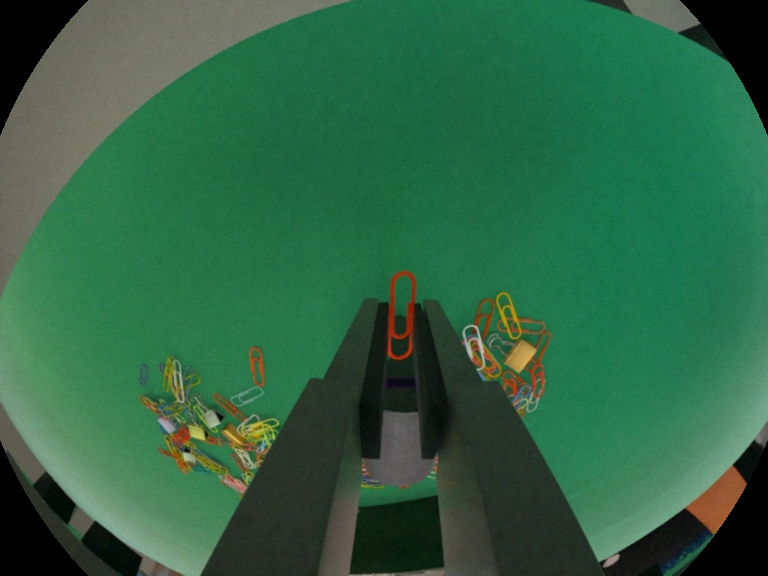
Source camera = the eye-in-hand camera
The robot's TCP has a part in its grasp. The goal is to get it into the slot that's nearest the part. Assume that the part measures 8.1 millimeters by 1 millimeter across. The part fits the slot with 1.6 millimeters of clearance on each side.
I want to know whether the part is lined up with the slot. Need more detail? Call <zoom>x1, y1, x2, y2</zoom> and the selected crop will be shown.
<zoom>320, 250, 500, 430</zoom>
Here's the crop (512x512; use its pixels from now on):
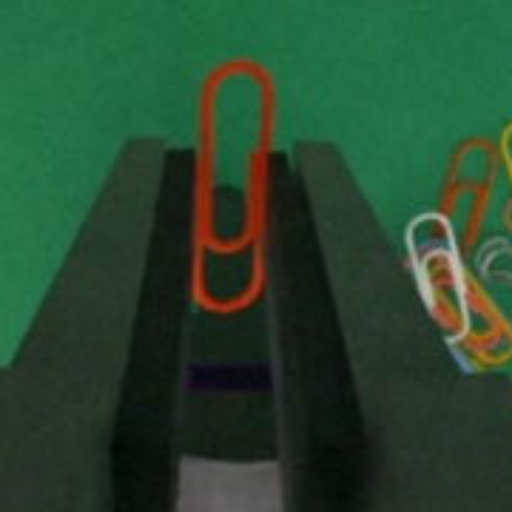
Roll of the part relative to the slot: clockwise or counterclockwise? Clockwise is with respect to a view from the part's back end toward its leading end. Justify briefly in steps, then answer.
Across its leading end, its midline runs from (199, 314) to (252, 308)
Matched to the slot, that would run from (199, 311) to (253, 311)
So it's rolled about 13° counterclockwise
Final answer: counterclockwise
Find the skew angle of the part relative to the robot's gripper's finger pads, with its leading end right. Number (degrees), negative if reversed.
0
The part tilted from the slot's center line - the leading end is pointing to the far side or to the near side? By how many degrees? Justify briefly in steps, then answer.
Leading end at (226, 311)
20 mm back along its center line: (231, 136)
If it were straight, that would be at (232, 136)
The difference has a component of 0.5 px to the far side
At about 3.56 px/mm, that's 0.5 / 3.56 = 0.1 mm
Its back end leans asin(0.1 / 20) = 0° that way
Final answer: 0°
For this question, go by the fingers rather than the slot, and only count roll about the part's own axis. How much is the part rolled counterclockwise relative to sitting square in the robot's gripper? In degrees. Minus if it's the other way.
15
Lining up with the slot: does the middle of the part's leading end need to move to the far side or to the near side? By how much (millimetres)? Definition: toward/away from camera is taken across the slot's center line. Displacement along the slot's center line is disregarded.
near side, 0.2 mm
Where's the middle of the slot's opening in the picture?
(237, 377)
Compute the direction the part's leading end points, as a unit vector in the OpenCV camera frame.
[0.00, 0.95, 0.31]
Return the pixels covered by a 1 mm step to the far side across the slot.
5.3
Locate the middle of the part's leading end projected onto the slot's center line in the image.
(241, 312)
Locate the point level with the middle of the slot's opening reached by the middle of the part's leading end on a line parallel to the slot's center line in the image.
(223, 376)
